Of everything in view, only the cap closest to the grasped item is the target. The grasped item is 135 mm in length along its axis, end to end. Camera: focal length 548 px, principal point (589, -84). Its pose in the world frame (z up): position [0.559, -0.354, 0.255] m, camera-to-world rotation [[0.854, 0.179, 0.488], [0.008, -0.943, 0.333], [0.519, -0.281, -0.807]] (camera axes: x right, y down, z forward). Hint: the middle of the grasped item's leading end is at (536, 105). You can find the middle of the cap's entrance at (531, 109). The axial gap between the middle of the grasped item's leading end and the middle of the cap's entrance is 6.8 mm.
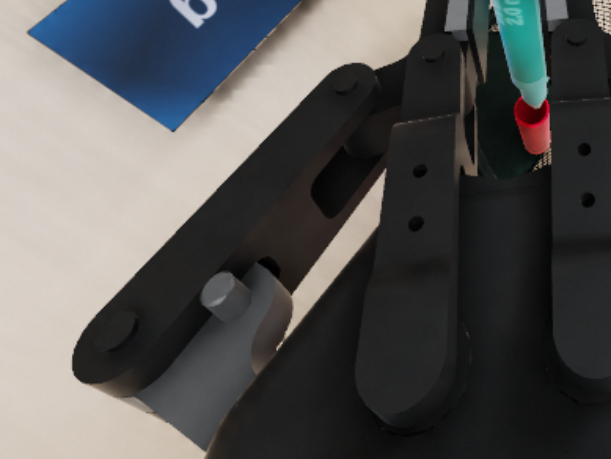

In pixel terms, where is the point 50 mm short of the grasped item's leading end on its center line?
(527, 56)
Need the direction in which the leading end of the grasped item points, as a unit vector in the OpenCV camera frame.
[0.00, 0.64, 0.77]
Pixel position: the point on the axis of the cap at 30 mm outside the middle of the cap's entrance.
(527, 82)
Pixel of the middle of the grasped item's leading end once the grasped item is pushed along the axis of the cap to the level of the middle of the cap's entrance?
(537, 111)
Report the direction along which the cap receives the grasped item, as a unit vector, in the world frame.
[0.47, -0.36, -0.80]
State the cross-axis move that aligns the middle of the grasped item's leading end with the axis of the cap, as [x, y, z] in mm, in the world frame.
[-2.3, 1.0, -1.8]
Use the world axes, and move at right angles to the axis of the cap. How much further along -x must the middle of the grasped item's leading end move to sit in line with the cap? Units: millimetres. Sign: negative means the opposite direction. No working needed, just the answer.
2
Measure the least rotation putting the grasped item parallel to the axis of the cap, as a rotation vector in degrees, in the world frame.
[0, 1, 0]
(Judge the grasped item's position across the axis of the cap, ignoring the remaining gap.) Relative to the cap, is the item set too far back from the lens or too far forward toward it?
Too far forward toward the lens, 2 mm.
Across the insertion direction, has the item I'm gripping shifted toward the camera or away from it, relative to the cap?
It has shifted toward the camera.
